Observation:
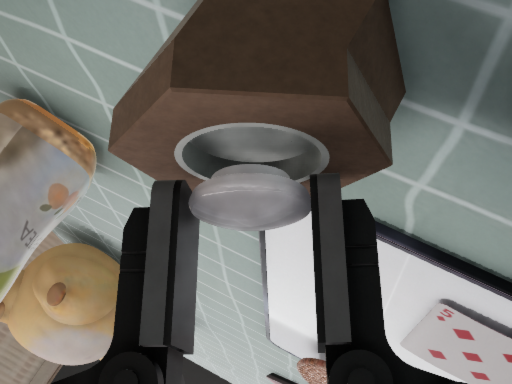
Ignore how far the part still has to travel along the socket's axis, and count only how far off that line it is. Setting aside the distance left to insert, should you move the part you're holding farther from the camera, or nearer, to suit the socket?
Nearer
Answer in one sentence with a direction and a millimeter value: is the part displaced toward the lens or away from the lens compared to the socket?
It is displaced 2.0 mm away from the lens.
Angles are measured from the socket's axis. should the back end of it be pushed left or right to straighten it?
left
